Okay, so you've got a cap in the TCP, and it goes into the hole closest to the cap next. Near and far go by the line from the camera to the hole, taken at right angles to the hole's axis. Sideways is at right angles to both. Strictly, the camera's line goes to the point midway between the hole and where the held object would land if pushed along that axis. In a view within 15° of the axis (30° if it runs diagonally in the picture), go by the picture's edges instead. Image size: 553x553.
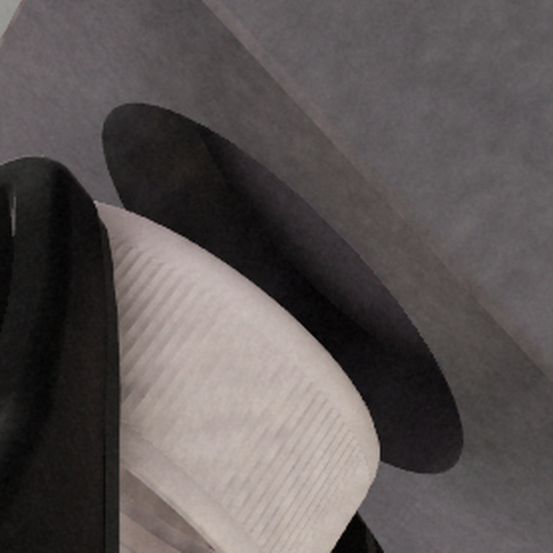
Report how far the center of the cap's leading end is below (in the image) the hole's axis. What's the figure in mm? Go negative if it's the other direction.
-1.2
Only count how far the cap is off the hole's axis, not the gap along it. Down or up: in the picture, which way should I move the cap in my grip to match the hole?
down
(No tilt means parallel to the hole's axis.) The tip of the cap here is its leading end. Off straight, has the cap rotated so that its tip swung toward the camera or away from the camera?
Away from the camera
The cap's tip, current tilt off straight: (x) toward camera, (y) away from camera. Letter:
y
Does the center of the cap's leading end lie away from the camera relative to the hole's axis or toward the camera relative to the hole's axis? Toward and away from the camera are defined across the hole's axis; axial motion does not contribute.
toward
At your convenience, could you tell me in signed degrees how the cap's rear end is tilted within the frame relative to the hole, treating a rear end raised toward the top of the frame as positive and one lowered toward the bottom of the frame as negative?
-8.9°
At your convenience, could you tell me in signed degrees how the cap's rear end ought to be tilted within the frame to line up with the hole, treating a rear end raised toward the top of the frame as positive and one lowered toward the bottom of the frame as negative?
+8.9°
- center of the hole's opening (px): (273, 292)
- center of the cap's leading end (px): (204, 335)
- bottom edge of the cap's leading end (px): (375, 468)
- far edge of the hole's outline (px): (223, 340)
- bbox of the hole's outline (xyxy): [102, 102, 463, 474]
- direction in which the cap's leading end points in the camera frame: [0.56, -0.69, 0.46]
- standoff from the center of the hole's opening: 6.0 mm
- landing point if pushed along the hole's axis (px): (264, 276)
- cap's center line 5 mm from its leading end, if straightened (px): (152, 386)
